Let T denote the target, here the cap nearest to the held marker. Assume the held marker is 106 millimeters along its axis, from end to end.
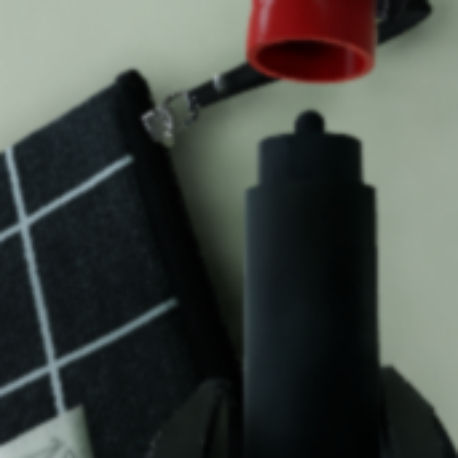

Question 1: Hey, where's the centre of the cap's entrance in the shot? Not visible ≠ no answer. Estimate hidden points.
(310, 61)
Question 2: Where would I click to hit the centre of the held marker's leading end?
(309, 110)
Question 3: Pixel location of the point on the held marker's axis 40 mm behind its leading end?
(312, 393)
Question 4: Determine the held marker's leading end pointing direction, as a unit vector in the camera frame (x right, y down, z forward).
[-0.03, -0.96, 0.27]
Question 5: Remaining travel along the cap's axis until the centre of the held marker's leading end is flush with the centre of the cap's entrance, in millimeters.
7.7 mm
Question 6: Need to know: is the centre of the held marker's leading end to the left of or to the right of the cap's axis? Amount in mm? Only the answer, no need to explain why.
right, 0.3 mm
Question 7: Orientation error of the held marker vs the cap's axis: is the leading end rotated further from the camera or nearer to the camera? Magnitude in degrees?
nearer, 3°
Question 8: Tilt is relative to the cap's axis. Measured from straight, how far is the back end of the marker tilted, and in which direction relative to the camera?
3°, away from the camera
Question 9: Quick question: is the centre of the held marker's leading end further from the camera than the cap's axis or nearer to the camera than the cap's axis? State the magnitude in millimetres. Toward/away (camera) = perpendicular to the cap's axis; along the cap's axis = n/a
further, 0.1 mm
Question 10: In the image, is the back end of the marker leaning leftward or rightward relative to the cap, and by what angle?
Rightward, 4°
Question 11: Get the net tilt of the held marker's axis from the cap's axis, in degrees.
5°
